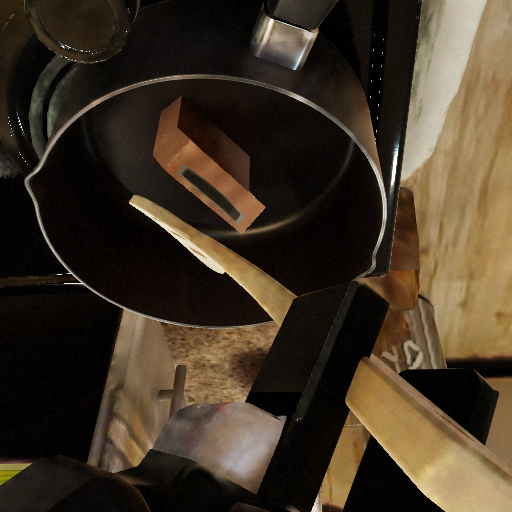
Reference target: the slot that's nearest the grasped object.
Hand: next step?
Swing the grasped object's back end 3° right and 15° down in the image, pivoting on its leading end. Shift the grasped object 0.030 m right and 0.014 m up in the image. Then slide it straight in.

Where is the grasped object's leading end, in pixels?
(165, 224)

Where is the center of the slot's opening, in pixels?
(212, 194)

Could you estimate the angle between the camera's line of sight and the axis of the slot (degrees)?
25°

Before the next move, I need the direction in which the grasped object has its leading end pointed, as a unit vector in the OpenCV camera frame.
[-0.29, -0.16, 0.94]

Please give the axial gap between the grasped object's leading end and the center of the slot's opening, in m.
0.002 m

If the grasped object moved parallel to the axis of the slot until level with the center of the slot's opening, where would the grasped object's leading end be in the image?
(165, 223)
